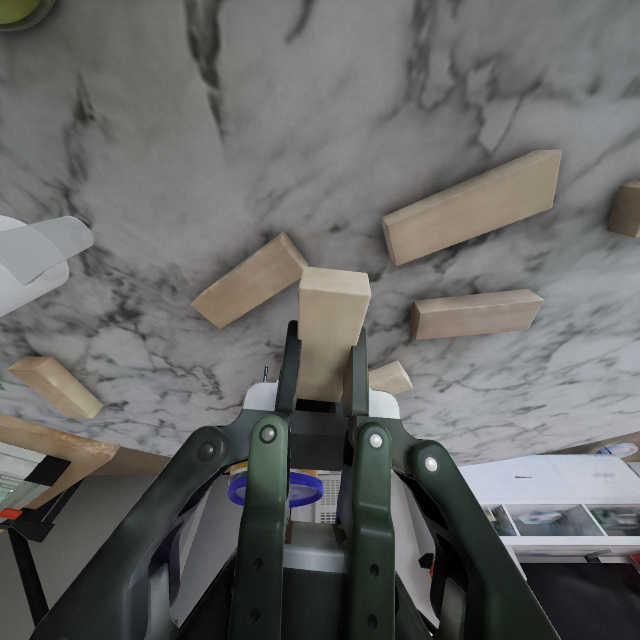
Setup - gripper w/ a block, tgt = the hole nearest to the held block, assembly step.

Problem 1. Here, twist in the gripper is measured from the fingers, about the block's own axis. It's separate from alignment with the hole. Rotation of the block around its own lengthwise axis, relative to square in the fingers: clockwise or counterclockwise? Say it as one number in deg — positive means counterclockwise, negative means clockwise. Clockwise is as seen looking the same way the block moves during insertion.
-2
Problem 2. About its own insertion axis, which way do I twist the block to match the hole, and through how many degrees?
Counterclockwise, through 2 degrees.
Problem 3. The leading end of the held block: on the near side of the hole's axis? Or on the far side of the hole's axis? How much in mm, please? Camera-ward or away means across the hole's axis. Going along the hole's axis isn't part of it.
3 mm to the far side
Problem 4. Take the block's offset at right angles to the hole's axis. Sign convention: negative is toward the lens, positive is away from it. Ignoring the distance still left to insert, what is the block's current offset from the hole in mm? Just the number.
3
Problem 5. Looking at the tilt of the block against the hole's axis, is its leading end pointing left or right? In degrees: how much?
1 degree right
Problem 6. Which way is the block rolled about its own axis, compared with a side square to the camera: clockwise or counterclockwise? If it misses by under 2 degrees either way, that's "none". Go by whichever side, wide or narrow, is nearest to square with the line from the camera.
Counterclockwise
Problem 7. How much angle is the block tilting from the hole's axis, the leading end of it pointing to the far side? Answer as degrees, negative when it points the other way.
+6
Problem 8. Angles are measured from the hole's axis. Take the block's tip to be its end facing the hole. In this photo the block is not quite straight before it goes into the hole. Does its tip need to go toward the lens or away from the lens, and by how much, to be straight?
Toward the lens, 6°
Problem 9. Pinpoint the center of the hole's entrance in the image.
x=314, y=399
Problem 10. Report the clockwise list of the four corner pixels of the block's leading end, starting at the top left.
x=299, y=376, x=339, y=380, x=339, y=403, x=295, y=398
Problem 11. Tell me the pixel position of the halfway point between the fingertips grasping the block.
x=326, y=330
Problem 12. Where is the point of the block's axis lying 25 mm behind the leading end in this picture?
x=322, y=363
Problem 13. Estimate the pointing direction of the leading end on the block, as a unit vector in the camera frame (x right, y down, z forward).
[-0.08, 0.74, 0.67]
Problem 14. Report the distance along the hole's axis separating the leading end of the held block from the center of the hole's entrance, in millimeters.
7
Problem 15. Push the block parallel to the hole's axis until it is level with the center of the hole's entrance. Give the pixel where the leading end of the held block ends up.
x=317, y=396
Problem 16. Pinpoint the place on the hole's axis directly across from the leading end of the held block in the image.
x=315, y=393
